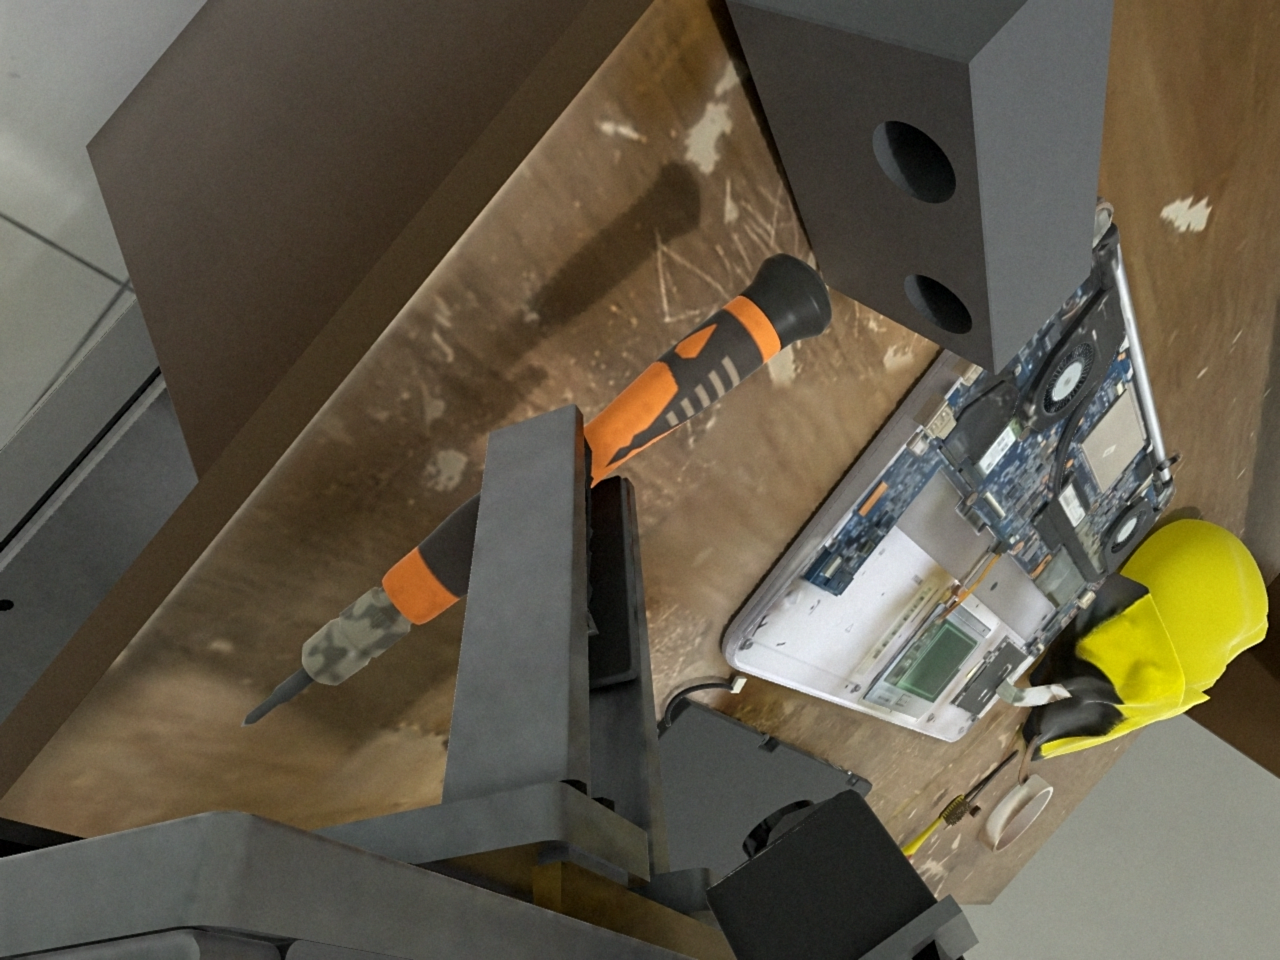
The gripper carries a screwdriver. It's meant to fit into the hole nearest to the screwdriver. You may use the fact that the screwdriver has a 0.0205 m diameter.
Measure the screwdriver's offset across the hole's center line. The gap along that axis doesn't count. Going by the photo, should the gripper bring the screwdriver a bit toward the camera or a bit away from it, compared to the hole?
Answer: A bit toward the camera, 6.2 mm.
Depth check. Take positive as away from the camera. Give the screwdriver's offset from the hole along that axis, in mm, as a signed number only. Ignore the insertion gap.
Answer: +6.2
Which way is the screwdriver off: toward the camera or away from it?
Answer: Away from the camera, 6.2 mm.
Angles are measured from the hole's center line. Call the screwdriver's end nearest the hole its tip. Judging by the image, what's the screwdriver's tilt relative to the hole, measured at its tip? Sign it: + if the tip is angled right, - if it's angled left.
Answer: 9°
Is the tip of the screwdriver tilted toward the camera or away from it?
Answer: away
